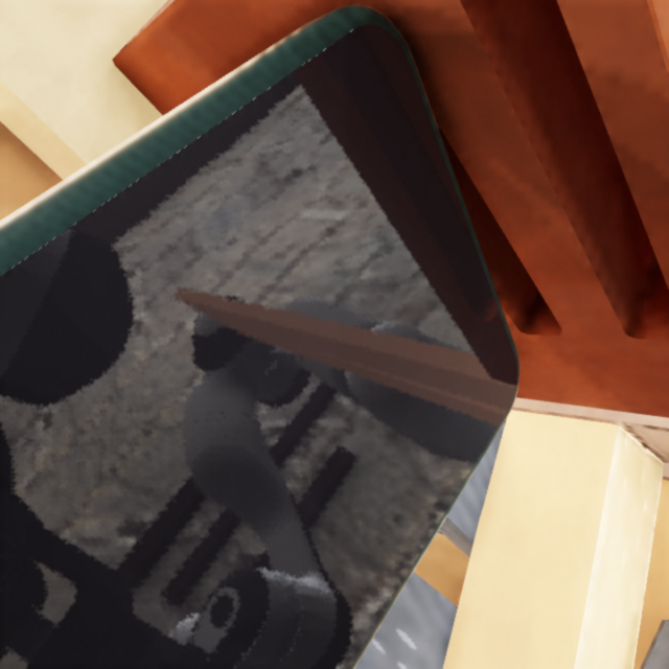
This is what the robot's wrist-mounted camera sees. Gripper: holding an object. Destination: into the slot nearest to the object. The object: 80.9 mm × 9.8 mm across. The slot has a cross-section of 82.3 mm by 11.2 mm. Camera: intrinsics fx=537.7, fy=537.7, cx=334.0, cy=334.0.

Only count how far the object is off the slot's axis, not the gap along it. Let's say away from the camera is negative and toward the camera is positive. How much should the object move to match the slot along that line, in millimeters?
-5.3 mm
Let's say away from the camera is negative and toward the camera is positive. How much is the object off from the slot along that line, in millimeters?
+5.3 mm
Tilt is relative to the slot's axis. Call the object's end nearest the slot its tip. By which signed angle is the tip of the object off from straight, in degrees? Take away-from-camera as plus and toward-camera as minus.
+8°
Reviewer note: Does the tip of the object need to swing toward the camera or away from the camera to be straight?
The tip needs to swing 8° toward the camera.
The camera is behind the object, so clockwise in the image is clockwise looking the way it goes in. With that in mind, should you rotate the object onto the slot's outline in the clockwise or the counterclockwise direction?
Rotate it in the counterclockwise direction.
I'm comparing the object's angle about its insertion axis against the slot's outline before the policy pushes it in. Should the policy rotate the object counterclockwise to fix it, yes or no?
Yes.
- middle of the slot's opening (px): (465, 214)
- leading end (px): (455, 224)
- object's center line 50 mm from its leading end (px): (280, 427)
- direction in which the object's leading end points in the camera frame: [0.59, -0.66, 0.46]
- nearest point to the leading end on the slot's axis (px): (451, 242)
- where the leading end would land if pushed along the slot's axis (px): (469, 196)
